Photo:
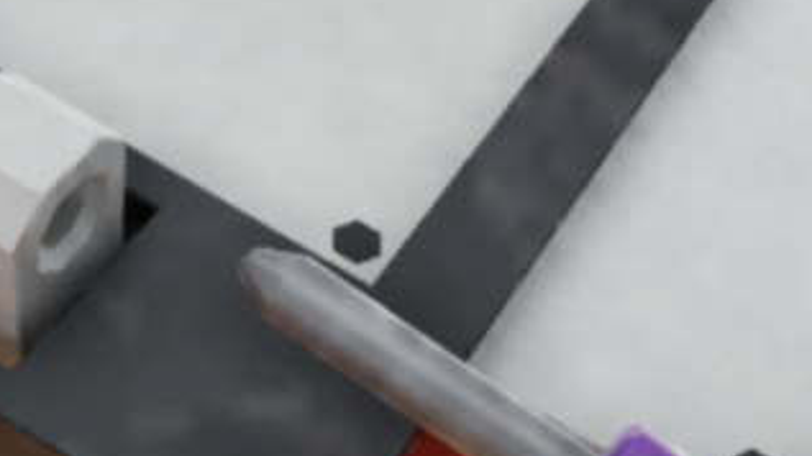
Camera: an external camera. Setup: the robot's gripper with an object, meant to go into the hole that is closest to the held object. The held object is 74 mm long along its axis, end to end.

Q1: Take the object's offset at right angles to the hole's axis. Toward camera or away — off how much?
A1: 6.6 mm toward the camera.
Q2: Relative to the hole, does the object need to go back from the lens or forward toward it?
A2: Back from the lens, 6.6 mm.
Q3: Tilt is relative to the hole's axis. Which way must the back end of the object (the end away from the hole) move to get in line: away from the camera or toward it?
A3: Toward it
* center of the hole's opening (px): [72, 222]
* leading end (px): [245, 259]
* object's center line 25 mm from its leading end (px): [491, 428]
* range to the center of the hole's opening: 14.3 cm
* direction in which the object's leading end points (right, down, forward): [-0.83, -0.56, 0.00]
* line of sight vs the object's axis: 79.1°
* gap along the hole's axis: 16.7 mm
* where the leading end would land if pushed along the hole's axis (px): [77, 160]
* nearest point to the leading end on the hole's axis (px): [233, 317]
